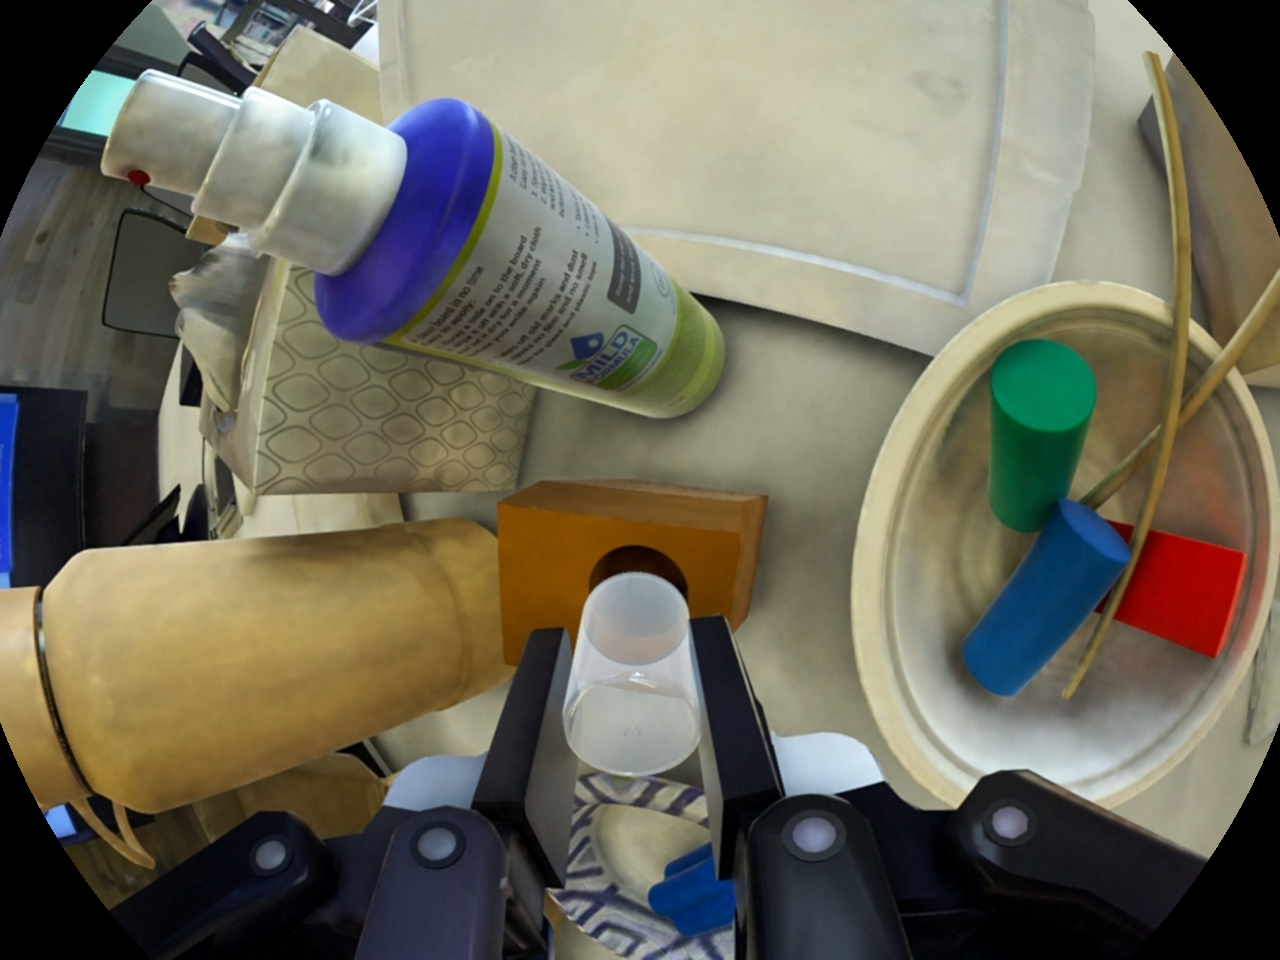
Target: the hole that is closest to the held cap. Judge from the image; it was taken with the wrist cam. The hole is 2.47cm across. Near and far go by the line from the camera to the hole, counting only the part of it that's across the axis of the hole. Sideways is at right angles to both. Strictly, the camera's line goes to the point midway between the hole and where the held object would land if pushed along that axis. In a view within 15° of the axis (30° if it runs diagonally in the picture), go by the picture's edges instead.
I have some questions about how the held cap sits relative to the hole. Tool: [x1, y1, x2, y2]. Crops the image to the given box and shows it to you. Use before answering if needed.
[470, 460, 820, 810]
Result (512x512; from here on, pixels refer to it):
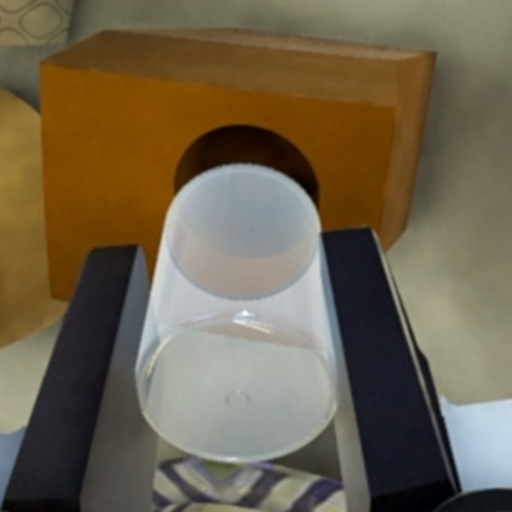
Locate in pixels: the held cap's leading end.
[242, 235]
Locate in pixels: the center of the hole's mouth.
[245, 194]
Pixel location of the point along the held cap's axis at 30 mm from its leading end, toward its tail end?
[238, 359]
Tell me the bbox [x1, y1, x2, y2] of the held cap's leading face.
[164, 163, 320, 300]
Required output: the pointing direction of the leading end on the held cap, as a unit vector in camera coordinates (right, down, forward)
[0.01, -0.18, 0.98]
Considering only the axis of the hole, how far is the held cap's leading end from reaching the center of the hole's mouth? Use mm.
14 mm
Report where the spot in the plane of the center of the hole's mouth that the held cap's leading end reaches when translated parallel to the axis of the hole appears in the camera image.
[259, 197]
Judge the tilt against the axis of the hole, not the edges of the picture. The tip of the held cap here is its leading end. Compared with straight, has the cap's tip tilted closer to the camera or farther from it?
Farther from the camera.
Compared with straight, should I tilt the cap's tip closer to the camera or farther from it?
Closer to the camera.
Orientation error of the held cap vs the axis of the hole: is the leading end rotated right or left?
left
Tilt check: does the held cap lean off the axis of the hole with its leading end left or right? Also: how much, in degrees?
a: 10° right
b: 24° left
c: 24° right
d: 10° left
d
